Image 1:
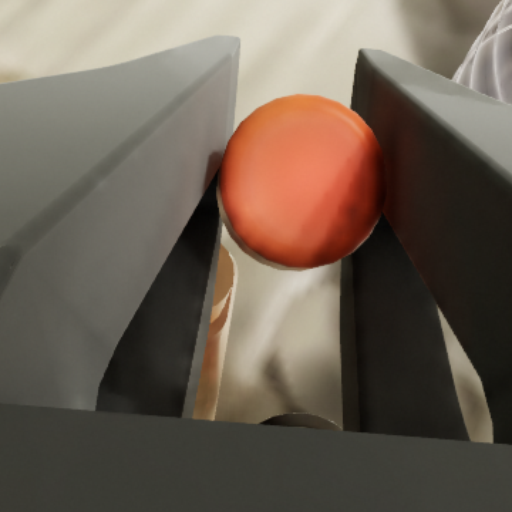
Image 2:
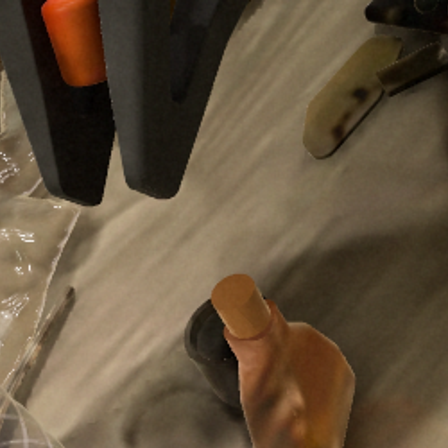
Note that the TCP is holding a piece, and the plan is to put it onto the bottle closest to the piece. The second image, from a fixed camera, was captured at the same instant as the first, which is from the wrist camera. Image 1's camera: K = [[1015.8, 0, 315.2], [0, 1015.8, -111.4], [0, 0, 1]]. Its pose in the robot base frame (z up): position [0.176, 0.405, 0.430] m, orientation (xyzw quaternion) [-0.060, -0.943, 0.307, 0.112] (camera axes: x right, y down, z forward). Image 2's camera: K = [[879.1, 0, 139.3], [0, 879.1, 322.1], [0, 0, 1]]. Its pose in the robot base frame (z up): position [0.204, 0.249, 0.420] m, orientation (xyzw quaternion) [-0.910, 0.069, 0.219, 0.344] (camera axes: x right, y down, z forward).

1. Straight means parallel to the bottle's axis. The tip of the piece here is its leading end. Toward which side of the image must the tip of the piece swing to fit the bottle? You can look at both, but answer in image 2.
Right

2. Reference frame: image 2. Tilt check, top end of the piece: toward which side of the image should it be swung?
Left

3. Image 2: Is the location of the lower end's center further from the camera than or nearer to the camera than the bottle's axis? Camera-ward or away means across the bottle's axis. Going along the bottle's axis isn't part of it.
further

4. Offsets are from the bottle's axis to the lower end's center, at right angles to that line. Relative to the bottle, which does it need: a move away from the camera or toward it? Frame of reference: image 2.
toward

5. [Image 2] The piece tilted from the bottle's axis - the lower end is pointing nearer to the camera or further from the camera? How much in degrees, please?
12° nearer

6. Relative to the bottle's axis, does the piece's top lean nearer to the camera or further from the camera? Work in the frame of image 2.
further
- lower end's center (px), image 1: (293, 189)
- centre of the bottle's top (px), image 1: (197, 272)
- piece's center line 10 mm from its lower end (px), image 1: (301, 180)
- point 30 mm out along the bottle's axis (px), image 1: (221, 185)
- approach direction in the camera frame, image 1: [-0.17, 0.59, 0.79]
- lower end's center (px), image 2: (101, 73)
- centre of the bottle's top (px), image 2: (232, 291)
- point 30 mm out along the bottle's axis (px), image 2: (168, 185)
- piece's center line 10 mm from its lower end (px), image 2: (81, 14)
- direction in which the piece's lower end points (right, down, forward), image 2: [0.29, 0.81, 0.51]
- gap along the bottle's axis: 50 mm
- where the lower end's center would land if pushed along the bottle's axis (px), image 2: (217, 266)
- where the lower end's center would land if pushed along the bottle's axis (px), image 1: (228, 338)

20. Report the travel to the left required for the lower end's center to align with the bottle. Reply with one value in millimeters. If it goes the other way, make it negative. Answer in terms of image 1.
6

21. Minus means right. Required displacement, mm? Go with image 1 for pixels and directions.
6 mm
